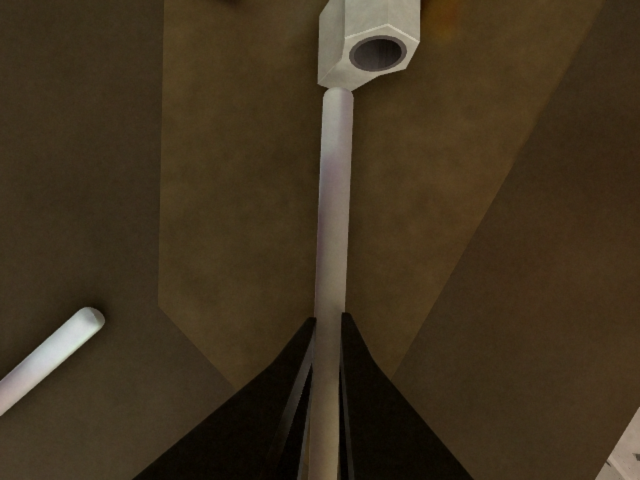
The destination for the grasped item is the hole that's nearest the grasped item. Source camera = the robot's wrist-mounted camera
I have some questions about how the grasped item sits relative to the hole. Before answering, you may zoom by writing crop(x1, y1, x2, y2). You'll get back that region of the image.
crop(240, 20, 450, 230)
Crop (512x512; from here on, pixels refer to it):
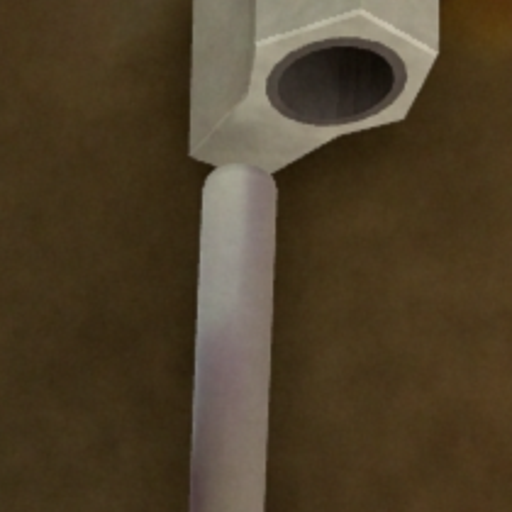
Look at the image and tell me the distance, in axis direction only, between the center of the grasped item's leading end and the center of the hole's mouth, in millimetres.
9.1 mm
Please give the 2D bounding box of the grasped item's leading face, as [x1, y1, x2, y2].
[205, 158, 275, 199]
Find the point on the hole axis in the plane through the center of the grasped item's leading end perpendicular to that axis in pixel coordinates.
[334, 144]
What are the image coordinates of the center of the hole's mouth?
[335, 85]
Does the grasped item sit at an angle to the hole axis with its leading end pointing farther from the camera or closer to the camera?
Farther
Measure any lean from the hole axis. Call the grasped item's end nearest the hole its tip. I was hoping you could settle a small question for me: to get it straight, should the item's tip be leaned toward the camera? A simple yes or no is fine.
Yes
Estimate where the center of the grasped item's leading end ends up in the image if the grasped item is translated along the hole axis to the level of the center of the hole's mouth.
[241, 125]
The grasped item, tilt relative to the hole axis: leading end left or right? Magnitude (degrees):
Right, 1°
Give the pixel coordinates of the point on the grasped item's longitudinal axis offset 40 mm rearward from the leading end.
[230, 420]
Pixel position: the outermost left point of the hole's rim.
[277, 87]
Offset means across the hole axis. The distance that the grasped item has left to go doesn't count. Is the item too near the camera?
No
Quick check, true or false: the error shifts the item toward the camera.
False
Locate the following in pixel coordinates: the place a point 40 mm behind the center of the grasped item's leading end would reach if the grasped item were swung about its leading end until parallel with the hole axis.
[234, 425]
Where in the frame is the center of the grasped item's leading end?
[240, 179]
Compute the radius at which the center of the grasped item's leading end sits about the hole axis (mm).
17.0 mm
